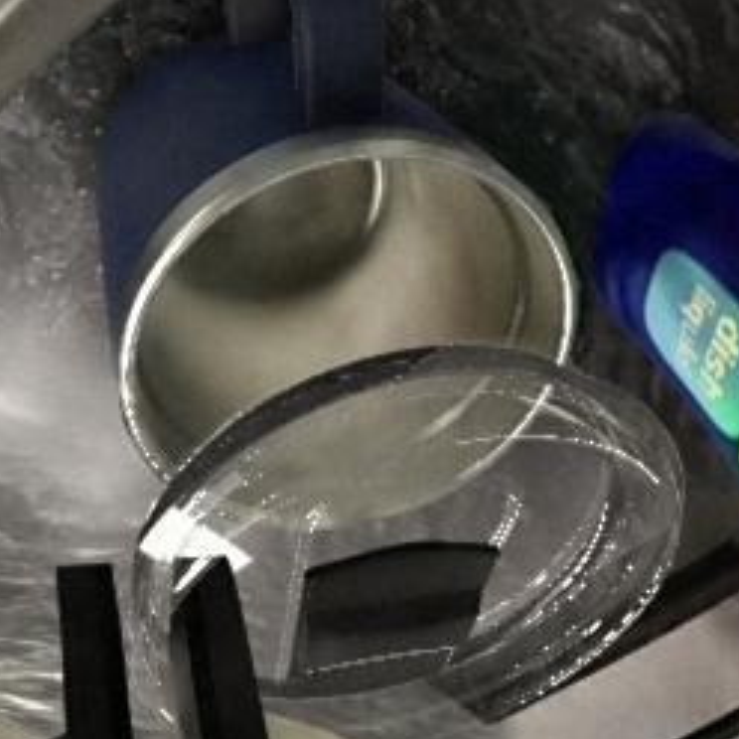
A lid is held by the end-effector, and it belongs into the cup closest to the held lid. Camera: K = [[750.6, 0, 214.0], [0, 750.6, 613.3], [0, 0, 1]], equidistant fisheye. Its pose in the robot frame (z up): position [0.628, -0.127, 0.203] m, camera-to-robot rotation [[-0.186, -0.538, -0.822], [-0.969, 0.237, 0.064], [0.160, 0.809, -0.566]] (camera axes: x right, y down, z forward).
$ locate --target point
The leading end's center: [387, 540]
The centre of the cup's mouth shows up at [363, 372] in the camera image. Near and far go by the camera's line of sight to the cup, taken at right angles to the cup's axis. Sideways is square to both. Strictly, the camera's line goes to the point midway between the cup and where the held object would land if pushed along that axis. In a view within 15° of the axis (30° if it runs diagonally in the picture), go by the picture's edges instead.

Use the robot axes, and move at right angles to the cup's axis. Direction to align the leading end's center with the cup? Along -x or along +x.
+x

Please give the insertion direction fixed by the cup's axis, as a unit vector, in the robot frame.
[0.00, 0.00, -1.00]

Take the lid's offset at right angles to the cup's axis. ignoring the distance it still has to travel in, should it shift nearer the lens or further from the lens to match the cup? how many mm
nearer the lens, 5 mm

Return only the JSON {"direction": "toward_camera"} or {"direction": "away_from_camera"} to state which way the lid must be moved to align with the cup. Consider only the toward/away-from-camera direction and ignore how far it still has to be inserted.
{"direction": "toward_camera"}

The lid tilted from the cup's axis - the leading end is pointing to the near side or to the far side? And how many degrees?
near side, 1°

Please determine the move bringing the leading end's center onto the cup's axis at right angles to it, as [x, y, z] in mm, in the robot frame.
[6.6, -6.5, 0.0]

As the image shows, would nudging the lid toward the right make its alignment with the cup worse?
No

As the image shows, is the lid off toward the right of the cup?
No

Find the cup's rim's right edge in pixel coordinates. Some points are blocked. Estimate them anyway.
[565, 288]

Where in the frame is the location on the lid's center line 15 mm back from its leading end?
[417, 618]

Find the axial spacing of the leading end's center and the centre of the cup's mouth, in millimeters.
34 mm

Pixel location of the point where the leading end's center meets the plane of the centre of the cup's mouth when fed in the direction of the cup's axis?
[332, 406]
